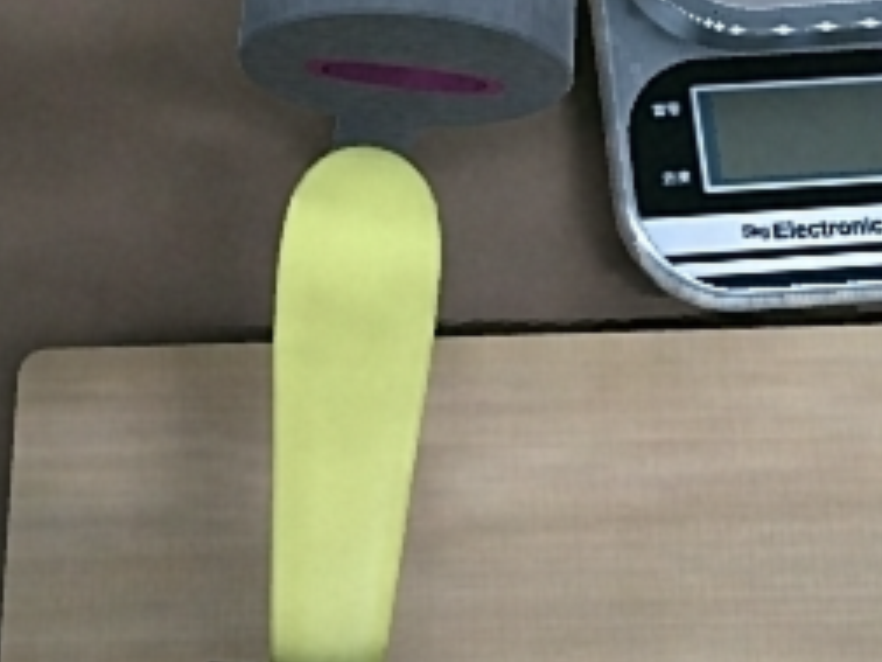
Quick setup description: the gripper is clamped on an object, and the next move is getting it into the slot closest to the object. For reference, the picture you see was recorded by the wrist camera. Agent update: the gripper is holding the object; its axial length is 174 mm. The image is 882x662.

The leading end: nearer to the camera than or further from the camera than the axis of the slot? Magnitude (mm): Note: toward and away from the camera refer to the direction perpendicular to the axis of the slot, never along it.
nearer, 1.7 mm
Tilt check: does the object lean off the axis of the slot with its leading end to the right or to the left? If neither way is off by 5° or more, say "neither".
neither
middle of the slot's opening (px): (404, 77)
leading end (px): (370, 147)
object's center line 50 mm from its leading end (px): (338, 498)
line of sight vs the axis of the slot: 71°
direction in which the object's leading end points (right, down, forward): [0.07, -0.95, 0.30]
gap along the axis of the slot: 12.1 mm
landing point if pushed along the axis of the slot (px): (376, 71)
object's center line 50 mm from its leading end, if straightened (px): (341, 498)
